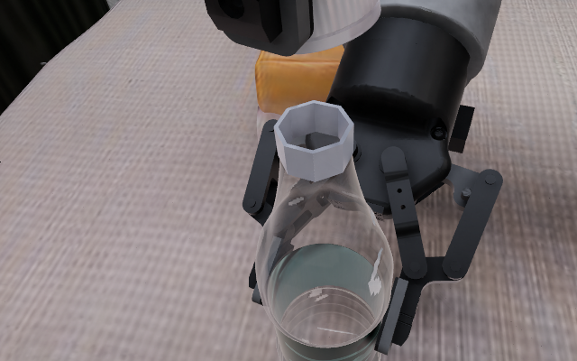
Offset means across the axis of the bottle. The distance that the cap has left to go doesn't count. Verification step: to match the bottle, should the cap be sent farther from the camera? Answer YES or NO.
YES

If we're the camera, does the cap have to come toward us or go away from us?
away from us

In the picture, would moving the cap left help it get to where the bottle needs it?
Yes

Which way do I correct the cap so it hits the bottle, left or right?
left

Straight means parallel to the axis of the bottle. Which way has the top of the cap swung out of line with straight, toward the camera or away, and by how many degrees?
Away from the camera, 5.4°

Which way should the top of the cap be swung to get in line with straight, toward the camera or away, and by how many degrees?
Toward the camera, 5.4°

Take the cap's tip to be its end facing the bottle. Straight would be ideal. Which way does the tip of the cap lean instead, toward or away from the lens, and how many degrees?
Toward the lens, 5.4°

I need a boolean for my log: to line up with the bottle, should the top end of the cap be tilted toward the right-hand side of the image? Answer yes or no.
yes

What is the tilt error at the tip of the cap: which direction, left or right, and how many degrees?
Right, 10.9°
